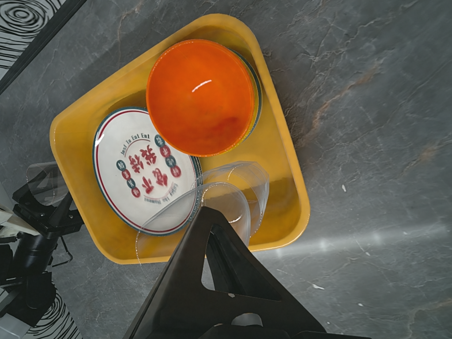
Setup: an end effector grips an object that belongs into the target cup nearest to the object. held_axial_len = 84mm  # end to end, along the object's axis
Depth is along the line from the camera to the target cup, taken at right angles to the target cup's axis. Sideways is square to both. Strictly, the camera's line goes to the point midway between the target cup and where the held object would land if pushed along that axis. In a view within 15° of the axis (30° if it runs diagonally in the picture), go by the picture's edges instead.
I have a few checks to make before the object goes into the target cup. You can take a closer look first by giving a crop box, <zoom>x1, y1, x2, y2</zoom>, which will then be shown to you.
<zoom>150, 140, 300, 290</zoom>
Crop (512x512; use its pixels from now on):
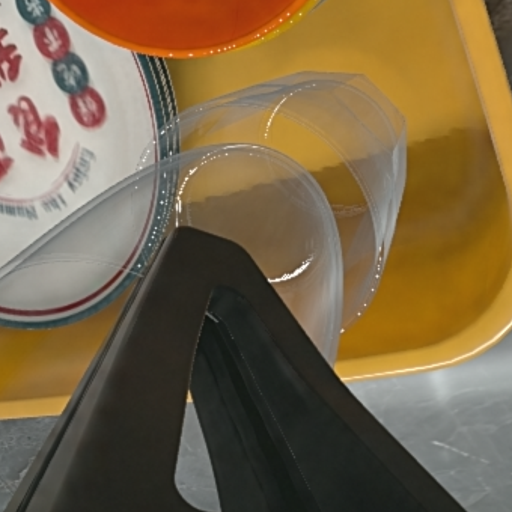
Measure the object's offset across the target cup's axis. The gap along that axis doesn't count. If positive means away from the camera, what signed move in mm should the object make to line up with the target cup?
+11.8 mm
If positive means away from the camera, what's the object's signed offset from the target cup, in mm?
-11.8 mm
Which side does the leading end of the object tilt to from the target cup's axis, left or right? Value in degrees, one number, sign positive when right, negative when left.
-6
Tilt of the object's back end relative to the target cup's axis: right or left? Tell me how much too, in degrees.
Right, 6°
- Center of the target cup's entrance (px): (248, 231)
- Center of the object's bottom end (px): (253, 218)
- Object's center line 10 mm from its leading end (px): (242, 235)
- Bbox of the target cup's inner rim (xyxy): [137, 105, 375, 346]
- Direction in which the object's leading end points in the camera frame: [0.31, -0.34, 0.89]
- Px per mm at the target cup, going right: 3.3
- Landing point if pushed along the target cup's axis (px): (267, 203)
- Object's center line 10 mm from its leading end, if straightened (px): (239, 232)
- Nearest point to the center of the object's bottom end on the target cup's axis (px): (233, 246)
